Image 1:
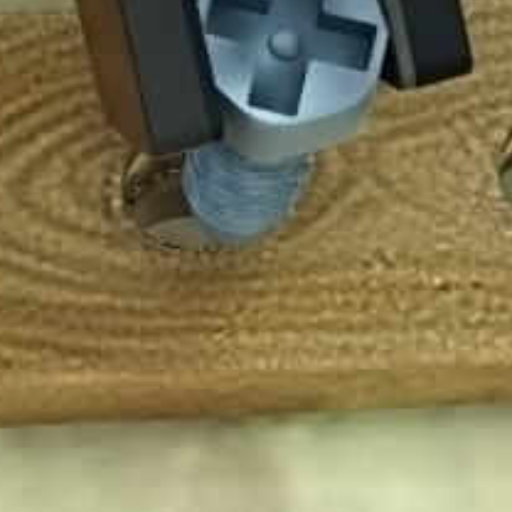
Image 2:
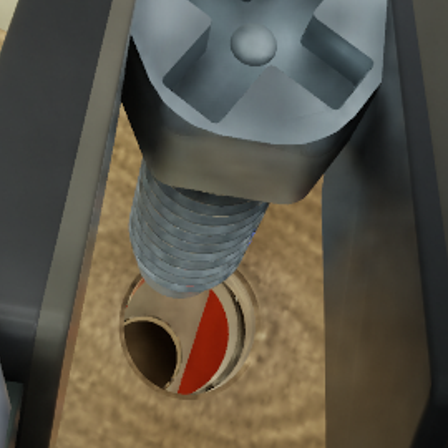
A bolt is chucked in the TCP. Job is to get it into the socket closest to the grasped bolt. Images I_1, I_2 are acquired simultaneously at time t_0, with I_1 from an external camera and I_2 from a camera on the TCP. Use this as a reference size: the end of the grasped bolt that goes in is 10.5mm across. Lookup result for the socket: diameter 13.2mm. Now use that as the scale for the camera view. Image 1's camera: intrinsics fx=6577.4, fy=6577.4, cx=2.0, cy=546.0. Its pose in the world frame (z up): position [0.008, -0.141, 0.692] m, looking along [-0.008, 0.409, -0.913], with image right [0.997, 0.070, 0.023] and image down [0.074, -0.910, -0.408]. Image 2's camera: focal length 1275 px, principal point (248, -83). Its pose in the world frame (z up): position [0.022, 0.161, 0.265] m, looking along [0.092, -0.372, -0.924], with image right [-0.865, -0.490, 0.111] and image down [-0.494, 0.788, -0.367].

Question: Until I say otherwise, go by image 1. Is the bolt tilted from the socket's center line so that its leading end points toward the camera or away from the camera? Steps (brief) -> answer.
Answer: If it were straight, the bolt would be seen about 27° from end-on
It's seen about 18° from end-on
Its tail end leans 27 - 18 = 9° toward the camera, so its leading end points away from the camera
So: away
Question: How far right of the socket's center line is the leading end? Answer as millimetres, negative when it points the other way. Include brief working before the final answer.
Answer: Leading end at (234, 205), socket at (189, 183)
Gap along the axis ≈ 4.6 mm
Pushed straight in, it lands at (231, 227)
Its miss has a component of 46.2 px right
Scale that way ≈ 10.47 px/mm
Offset = 46.2 / 10.47 = 4.4 mm
So: 4.4
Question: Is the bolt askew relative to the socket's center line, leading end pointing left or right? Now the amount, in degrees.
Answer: left, 3°
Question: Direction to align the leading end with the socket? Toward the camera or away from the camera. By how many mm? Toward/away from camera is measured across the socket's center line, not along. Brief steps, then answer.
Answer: Leading end at (234, 205), socket at (189, 183)
Gap along the axis ≈ 4.6 mm
Pushed straight in, it lands at (231, 227)
Its miss has a component of 39.1 px toward the camera
Scale that way ≈ 9.32 px/mm
Offset = 39.1 / 9.32 = 4.2 mm
So: away, 4.2 mm
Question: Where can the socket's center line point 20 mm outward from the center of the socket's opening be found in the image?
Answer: (200, 85)
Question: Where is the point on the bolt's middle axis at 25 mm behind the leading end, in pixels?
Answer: (259, 124)
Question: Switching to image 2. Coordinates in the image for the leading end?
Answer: (178, 257)
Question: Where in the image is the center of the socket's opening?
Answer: (190, 323)
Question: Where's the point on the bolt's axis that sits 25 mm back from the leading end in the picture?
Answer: (210, 167)
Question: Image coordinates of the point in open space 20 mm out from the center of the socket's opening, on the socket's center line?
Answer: (206, 306)
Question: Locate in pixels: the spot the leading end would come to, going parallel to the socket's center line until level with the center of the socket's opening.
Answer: (176, 262)
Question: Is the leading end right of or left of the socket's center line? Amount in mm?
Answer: left, 1.5 mm
